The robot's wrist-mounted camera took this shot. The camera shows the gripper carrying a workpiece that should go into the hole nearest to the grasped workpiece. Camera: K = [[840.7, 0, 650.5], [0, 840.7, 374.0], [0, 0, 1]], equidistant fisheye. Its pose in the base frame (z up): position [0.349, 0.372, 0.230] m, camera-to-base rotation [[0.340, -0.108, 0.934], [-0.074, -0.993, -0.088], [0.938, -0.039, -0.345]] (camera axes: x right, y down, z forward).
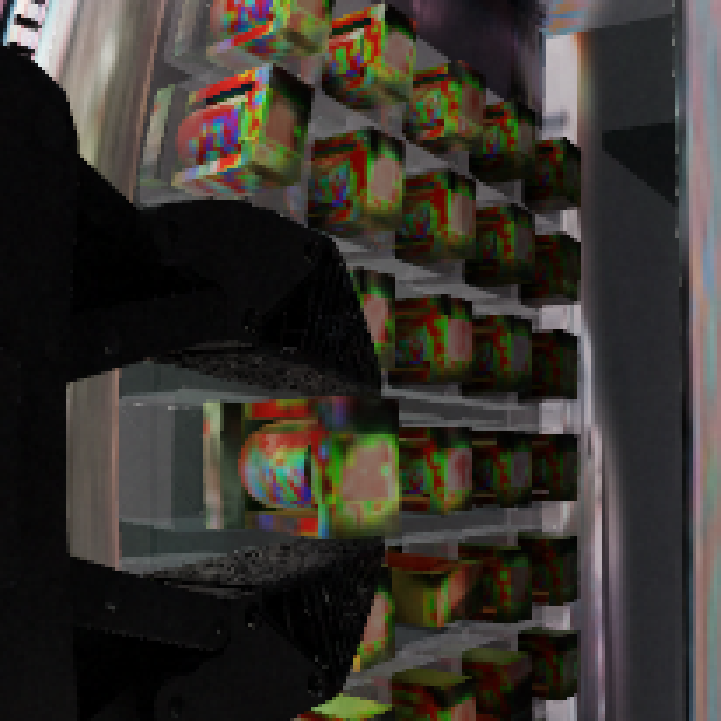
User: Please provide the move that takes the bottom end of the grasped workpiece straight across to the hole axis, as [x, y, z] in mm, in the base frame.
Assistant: [4.7, -0.8, 0.0]
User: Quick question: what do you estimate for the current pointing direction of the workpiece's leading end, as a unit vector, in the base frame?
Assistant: [0.18, -0.05, -0.98]
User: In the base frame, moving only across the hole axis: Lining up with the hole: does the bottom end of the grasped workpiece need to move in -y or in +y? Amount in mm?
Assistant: 0.8 mm -y
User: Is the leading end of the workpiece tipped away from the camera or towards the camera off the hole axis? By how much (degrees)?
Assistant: 11° away
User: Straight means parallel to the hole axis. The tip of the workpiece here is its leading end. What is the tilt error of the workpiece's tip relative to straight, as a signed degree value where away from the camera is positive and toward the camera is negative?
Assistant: +11°
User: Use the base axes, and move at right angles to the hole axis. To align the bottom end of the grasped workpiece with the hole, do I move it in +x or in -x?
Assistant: +x
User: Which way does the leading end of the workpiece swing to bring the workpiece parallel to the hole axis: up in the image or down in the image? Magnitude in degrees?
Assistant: 0°
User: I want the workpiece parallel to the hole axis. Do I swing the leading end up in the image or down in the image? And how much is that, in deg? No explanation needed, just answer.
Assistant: 0°
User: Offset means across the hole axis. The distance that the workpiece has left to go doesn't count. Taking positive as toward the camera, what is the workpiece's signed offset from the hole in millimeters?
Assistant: +4.8 mm
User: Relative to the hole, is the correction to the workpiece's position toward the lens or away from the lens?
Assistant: Away from the lens
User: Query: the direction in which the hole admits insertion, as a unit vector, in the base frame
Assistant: [0.00, 0.00, -1.00]
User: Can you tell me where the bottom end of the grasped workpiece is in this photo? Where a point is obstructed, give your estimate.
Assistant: (250, 464)
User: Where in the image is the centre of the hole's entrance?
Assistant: (226, 462)
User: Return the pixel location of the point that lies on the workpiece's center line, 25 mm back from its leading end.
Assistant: (301, 465)
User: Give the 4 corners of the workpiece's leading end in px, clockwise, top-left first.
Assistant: (202, 414), (295, 418), (296, 509), (203, 513)
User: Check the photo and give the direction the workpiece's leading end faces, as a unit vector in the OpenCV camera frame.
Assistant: [-0.86, 0.06, 0.51]
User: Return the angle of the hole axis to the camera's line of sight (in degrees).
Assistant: 41
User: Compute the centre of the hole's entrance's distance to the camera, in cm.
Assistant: 25.4 cm
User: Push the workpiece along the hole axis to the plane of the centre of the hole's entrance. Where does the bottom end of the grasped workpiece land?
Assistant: (214, 462)
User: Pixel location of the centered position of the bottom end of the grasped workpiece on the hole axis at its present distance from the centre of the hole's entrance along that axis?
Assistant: (262, 463)
